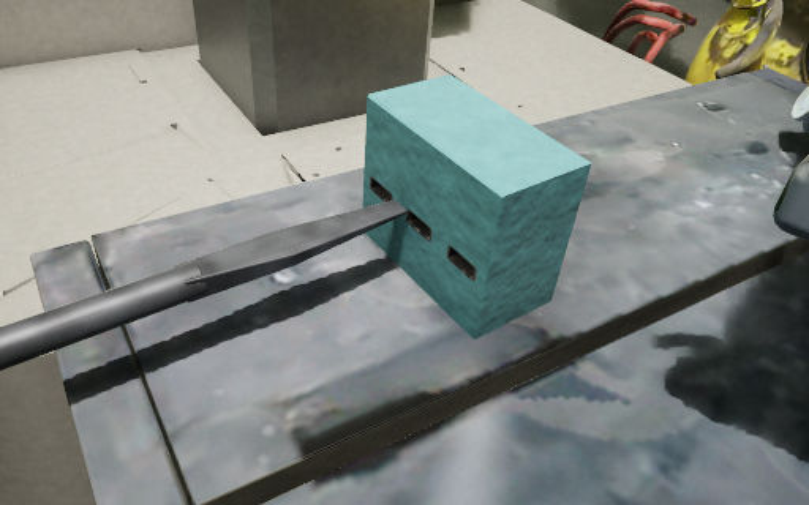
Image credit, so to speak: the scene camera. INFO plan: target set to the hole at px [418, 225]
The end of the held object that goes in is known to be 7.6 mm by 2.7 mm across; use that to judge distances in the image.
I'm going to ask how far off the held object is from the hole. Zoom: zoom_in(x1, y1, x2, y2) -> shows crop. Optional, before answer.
zoom_in(290, 130, 450, 290)
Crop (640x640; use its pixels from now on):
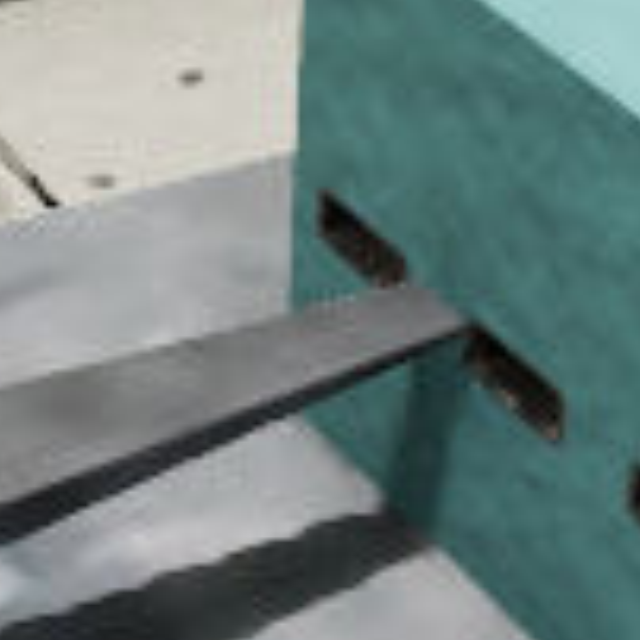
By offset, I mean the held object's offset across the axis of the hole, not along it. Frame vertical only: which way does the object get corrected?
Toward the bottom
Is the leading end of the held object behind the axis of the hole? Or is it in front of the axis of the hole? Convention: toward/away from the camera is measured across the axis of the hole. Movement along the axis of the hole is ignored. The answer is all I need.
Behind
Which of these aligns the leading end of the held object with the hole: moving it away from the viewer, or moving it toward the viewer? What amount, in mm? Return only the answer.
3.4 mm toward
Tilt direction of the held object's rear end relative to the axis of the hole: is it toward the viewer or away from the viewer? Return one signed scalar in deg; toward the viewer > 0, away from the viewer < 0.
1
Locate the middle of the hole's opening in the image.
(513, 381)
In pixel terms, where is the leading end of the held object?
(442, 306)
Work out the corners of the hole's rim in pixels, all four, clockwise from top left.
(472, 319), (560, 395), (554, 444), (468, 367)
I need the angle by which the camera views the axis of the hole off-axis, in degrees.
59
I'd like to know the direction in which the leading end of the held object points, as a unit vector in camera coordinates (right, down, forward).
[0.81, -0.32, 0.50]
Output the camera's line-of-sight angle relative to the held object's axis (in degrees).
59
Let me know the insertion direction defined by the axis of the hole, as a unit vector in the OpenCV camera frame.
[0.81, -0.32, 0.49]
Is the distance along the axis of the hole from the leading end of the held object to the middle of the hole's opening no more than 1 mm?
Yes
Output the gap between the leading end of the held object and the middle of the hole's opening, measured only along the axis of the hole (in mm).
0.7
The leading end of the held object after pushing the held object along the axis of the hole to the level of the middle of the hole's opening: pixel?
(452, 303)
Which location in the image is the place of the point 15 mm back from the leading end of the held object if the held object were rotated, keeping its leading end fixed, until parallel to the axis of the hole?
(218, 384)
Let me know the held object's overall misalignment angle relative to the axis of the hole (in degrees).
1
